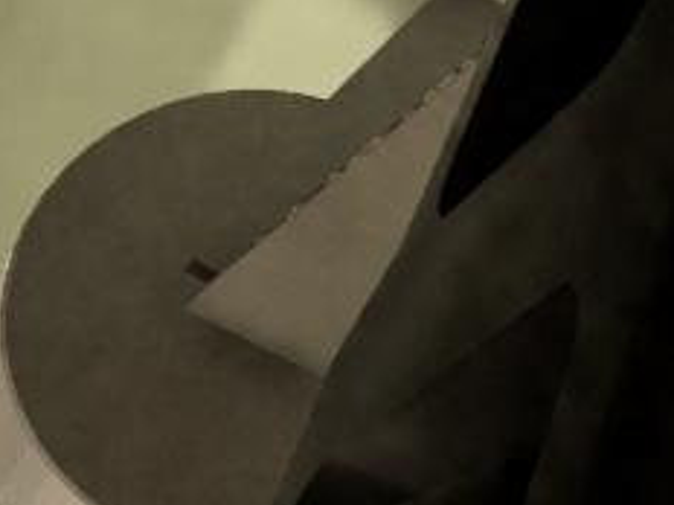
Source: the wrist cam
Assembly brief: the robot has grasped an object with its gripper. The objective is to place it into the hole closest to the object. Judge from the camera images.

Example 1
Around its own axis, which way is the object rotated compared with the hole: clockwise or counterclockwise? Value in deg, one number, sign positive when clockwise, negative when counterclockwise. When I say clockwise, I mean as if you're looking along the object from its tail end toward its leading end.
-5.8
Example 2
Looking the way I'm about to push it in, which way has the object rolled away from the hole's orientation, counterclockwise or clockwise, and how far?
Counterclockwise, 5.8°.
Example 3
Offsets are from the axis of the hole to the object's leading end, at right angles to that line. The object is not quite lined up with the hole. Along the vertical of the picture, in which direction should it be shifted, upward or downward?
Upward
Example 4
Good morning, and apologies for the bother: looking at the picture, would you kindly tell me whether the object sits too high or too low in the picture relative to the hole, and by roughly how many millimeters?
Too low, by 6.6 mm
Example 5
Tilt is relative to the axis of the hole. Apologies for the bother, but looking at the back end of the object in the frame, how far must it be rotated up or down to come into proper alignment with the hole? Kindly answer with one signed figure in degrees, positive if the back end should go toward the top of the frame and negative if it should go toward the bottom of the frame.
+7.0°
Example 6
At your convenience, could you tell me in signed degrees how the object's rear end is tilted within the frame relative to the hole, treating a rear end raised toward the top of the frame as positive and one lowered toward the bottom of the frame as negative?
-7.0°
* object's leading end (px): (265, 344)
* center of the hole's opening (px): (267, 312)
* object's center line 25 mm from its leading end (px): (306, 317)
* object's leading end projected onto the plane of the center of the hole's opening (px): (257, 354)
